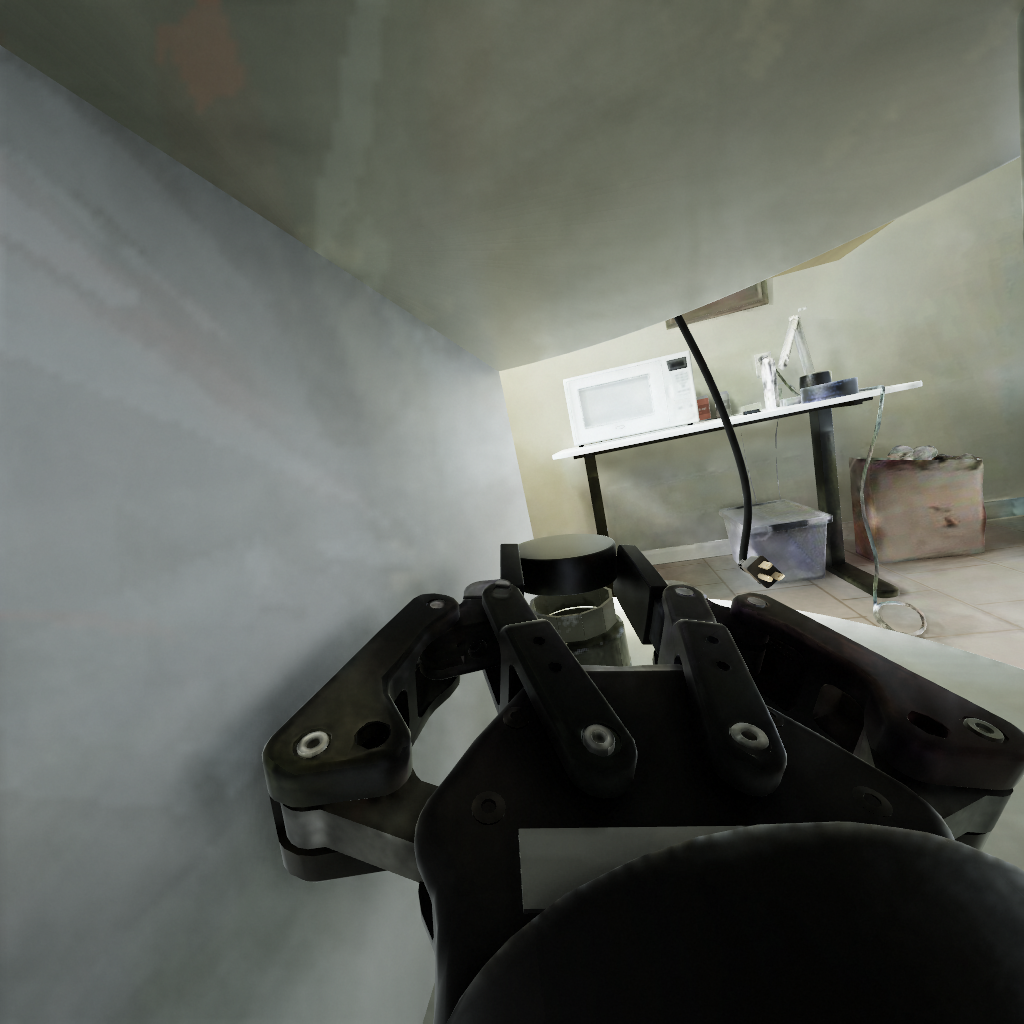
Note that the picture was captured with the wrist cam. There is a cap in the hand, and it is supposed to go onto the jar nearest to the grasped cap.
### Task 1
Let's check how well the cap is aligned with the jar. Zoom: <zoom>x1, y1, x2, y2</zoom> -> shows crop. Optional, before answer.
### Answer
<zoom>490, 500, 680, 690</zoom>
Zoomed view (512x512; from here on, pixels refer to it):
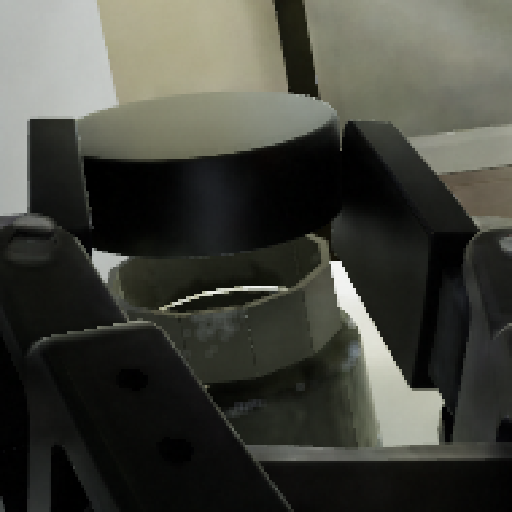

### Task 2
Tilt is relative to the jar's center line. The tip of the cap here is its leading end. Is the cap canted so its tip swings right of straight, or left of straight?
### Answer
Left

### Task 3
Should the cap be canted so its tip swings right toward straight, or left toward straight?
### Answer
Right

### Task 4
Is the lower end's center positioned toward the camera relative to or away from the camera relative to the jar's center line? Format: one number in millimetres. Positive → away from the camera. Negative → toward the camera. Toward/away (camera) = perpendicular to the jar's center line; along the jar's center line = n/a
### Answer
-10

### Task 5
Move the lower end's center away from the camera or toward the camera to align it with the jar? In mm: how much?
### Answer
away, 10 mm
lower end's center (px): (200, 210)
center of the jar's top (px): (215, 266)
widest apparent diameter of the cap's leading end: 285 px
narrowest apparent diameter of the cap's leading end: 88 px
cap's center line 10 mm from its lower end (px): (193, 148)
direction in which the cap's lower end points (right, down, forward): [0.13, 0.98, 0.14]
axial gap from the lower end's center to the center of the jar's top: 13 mm
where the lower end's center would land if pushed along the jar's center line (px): (216, 289)
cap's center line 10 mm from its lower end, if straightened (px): (188, 149)
